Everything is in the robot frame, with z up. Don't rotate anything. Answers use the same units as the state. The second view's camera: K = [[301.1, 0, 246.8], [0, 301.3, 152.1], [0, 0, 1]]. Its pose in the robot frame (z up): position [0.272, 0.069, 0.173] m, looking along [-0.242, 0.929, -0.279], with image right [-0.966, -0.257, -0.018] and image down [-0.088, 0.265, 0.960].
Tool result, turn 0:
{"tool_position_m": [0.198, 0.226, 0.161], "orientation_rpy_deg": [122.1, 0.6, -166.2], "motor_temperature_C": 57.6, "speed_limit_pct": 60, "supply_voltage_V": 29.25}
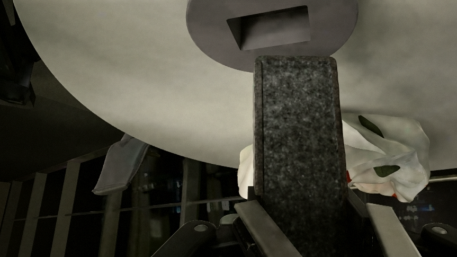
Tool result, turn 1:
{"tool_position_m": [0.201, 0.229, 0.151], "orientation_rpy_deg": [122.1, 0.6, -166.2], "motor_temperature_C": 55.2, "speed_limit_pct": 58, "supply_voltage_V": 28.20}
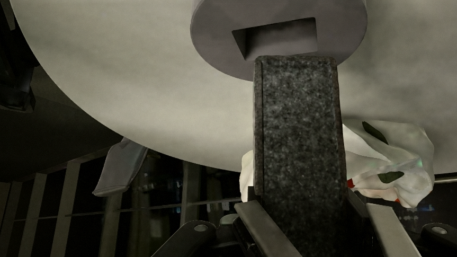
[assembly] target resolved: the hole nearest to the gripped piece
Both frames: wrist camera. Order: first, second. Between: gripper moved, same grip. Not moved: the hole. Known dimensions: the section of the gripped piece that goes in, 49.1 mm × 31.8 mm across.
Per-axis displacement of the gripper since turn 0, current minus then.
[0.003, 0.003, -0.010]
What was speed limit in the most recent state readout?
58%
